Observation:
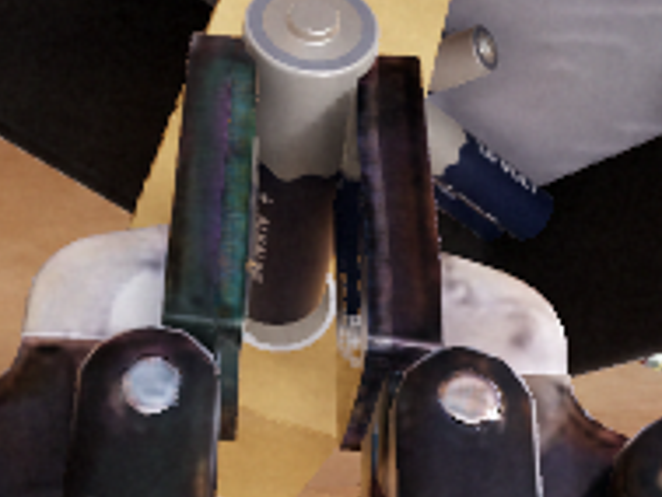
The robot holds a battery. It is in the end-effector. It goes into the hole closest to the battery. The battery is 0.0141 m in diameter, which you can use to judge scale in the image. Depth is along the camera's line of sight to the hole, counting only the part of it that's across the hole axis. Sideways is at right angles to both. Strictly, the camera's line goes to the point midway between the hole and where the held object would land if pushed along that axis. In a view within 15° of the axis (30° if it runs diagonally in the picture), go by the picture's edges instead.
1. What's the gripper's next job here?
Tilt the battery's rear end 10° to the right, pivoting on its leading end. Then guide it straight in.
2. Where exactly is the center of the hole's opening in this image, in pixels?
[274, 291]
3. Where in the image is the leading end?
[274, 283]
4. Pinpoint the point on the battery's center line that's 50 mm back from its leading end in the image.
[313, 17]
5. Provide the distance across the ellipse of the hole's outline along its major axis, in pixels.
118 px
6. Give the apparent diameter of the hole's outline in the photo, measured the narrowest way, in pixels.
102 px
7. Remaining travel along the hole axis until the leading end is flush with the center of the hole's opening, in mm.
2 mm
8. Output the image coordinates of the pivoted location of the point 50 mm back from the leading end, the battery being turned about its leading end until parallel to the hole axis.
[387, 56]
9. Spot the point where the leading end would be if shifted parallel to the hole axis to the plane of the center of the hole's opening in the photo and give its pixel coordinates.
[270, 291]
